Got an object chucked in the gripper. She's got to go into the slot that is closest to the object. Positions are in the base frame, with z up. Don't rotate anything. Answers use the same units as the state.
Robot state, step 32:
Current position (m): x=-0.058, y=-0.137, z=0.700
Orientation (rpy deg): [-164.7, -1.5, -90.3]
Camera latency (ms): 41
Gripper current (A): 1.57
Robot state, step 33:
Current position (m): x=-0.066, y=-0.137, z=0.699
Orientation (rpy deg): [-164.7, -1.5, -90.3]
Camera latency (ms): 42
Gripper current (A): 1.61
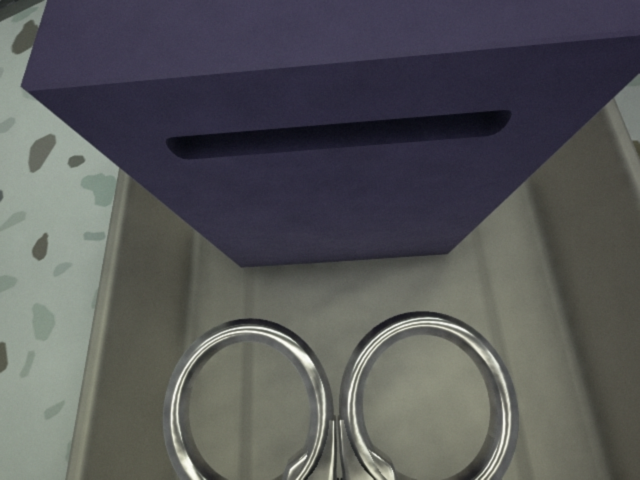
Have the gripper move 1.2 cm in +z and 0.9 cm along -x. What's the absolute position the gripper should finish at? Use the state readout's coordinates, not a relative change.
x=-0.075, y=-0.137, z=0.711

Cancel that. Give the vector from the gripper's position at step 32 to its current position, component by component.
x=-0.008, y=0.000, z=-0.001
